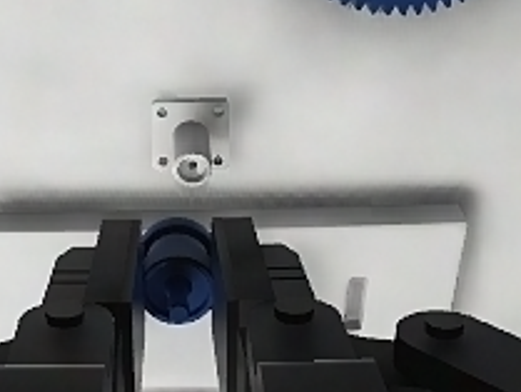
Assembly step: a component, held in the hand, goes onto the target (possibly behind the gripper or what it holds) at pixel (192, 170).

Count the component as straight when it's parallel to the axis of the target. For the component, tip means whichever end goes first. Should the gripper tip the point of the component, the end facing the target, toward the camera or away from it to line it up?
Toward the camera
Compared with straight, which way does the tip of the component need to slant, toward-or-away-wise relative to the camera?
Toward the camera
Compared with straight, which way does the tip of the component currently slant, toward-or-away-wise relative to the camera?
Away from the camera
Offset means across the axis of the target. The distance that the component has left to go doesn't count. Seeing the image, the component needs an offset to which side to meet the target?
The right
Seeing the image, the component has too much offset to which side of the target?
The left
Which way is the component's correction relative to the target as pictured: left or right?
Right
